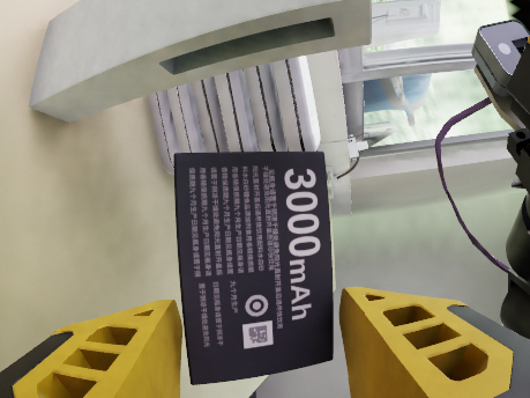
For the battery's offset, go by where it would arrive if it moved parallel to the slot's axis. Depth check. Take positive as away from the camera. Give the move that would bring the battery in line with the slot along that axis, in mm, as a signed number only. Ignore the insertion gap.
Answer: -20.9
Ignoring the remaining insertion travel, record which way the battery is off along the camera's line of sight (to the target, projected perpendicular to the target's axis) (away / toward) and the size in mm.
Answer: Away, 20.9 mm
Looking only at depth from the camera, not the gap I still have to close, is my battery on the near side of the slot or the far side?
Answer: It's on the far side.
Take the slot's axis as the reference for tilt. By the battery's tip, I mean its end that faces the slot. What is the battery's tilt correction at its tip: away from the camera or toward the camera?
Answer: The tip needs 4° away from the camera.
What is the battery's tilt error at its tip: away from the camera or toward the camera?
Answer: The tip is off by 4° toward the camera.
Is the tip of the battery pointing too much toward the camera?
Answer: Yes
